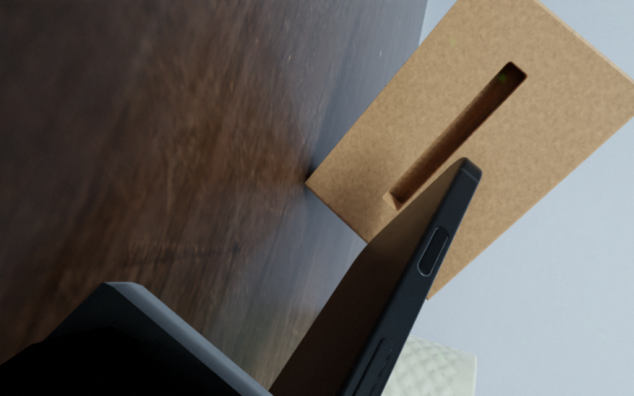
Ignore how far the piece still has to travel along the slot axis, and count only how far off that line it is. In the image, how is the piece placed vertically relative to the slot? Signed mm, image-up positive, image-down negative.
-24 mm
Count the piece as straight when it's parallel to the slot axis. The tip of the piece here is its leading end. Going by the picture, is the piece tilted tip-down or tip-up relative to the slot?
tip-up
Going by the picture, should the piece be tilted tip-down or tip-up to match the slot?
tip-down
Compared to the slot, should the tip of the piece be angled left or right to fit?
Left.
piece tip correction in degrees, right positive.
-10.1
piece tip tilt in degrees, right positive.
10.1
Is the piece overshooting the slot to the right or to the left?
left
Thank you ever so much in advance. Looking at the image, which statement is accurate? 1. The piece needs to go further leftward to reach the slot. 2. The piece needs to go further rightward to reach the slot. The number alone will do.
2
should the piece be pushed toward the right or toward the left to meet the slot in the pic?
toward the right
